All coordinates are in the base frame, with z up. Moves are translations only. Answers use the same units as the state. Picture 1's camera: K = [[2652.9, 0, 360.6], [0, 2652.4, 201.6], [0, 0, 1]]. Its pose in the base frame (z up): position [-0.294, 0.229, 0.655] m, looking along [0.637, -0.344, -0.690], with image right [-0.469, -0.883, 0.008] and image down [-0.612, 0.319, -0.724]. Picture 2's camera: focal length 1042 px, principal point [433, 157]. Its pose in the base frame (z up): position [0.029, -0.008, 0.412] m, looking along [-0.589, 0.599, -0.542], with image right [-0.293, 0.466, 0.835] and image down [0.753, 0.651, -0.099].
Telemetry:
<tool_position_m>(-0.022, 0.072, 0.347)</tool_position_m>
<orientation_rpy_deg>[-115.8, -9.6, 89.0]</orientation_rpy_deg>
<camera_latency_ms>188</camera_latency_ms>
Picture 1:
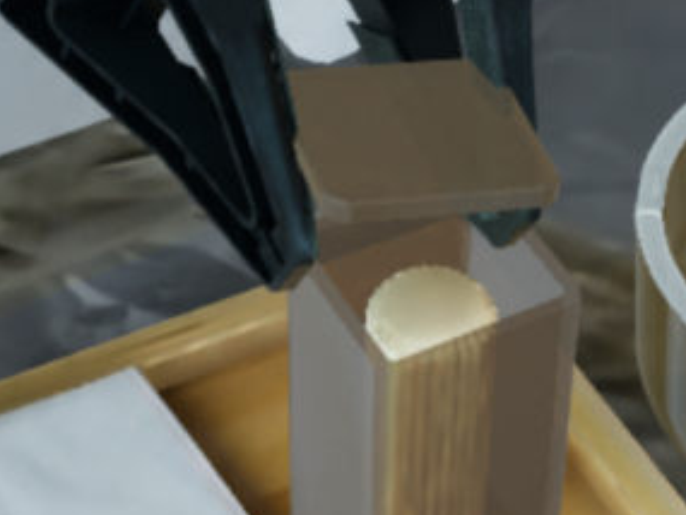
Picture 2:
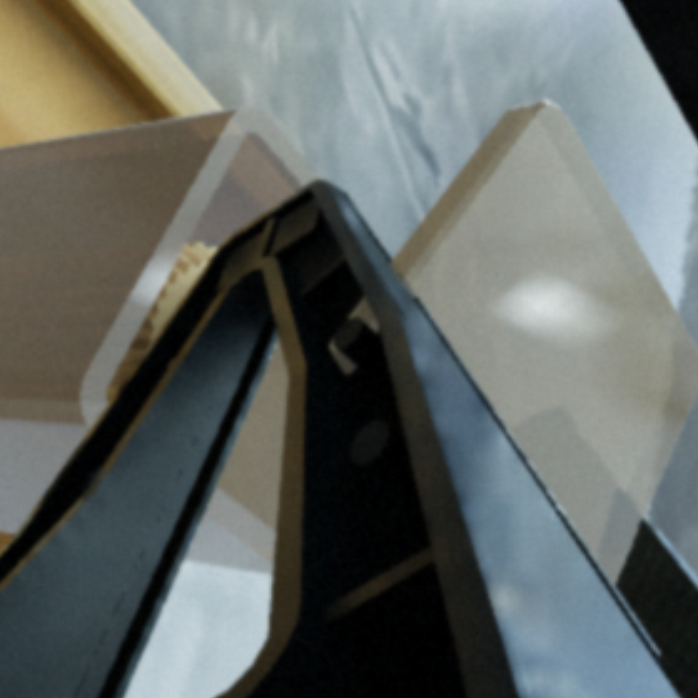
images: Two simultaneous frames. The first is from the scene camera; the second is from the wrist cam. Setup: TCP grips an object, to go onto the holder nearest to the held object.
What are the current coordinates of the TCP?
(-0.022, 0.072, 0.347)

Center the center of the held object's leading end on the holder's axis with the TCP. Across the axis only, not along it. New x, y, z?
(-0.022, 0.068, 0.347)
